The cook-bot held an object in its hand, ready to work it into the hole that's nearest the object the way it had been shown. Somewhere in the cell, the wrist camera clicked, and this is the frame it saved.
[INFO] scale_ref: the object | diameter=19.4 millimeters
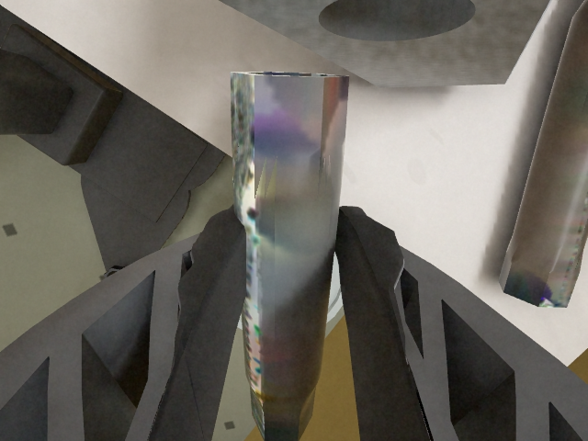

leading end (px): [289, 73]
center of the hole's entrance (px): [392, 20]
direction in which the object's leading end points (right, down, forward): [0.03, -0.89, -0.46]
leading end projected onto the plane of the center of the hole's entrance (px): [291, 14]

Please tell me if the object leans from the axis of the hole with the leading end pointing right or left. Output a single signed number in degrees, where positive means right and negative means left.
1

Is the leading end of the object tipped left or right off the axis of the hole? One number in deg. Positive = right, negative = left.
1

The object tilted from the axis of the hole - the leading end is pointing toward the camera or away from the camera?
toward
